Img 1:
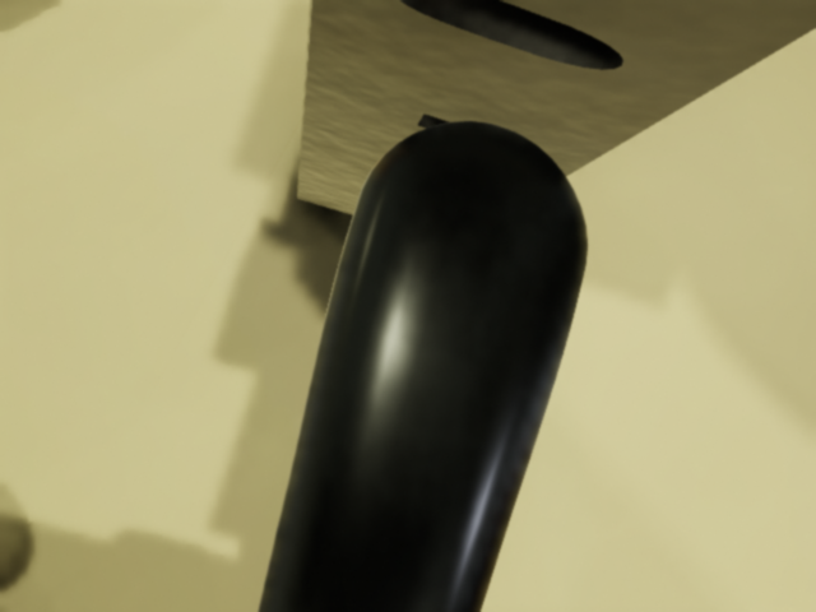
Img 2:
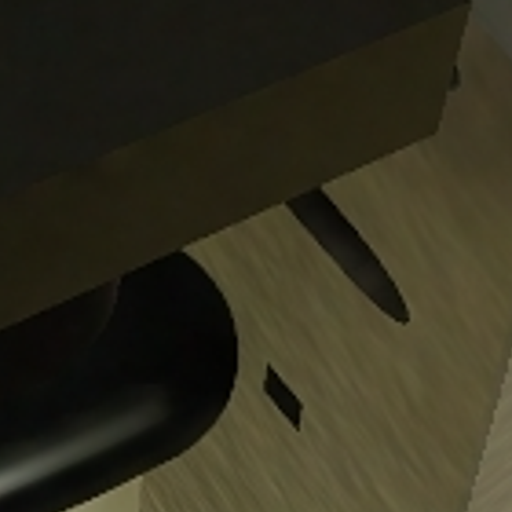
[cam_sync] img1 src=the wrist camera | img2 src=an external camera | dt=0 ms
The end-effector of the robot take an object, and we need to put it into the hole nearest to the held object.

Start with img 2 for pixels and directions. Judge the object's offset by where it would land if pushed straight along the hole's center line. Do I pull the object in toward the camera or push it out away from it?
Push it out away from the camera, 2 mm.

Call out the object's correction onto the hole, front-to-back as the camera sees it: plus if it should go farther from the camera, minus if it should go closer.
+2 mm

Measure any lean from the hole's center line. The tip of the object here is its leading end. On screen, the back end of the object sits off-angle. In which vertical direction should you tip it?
Down

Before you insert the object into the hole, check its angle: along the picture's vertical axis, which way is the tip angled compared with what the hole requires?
Down

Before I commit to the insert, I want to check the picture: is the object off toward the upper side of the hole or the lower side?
It's off toward the lower side in the picture.

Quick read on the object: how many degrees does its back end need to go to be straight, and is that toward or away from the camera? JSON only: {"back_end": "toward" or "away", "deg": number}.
{"back_end": "away", "deg": 4}
